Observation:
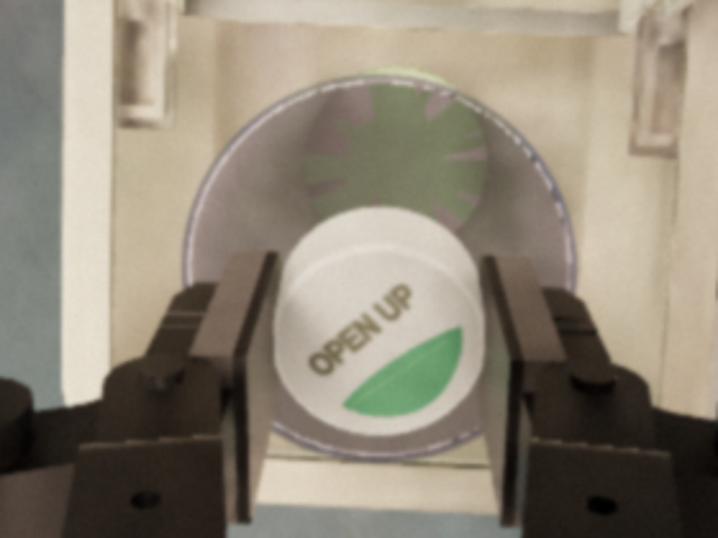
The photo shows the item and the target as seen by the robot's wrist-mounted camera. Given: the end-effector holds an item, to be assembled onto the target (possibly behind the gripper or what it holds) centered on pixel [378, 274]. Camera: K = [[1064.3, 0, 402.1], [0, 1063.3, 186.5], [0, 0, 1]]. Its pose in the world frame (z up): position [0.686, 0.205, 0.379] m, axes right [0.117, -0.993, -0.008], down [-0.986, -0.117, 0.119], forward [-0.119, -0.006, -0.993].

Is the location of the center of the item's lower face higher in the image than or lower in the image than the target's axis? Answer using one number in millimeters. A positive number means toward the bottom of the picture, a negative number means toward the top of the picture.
0.5
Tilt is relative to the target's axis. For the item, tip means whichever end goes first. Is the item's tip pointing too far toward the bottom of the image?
No
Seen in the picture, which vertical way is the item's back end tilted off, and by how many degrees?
Down, 13.2°
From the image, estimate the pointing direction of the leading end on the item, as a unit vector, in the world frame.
[0.23, 0.04, -0.97]
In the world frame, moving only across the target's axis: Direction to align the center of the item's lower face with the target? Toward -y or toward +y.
+y
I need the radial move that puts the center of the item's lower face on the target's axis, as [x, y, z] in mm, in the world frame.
[0.4, 0.8, 0.0]
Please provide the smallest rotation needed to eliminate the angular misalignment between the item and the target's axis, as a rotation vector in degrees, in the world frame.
[-2, 13, 0]
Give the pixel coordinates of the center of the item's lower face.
(380, 301)
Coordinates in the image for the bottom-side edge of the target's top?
(379, 466)
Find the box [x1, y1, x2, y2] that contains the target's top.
[180, 74, 578, 465]
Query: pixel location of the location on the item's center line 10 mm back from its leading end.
(379, 332)
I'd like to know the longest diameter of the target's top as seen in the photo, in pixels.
398
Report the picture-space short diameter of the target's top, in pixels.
388
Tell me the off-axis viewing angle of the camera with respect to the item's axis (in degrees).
26.2
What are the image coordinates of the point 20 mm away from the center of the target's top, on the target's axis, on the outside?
(375, 300)
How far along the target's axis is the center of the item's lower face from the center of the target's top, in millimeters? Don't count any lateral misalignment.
Can't tell exactly when looking along the axis: about 3 to 22 mm. A look from the side would settle it.
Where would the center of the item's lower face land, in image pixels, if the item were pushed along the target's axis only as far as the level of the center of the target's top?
(383, 276)
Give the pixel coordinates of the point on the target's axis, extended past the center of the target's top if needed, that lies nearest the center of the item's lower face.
(375, 298)
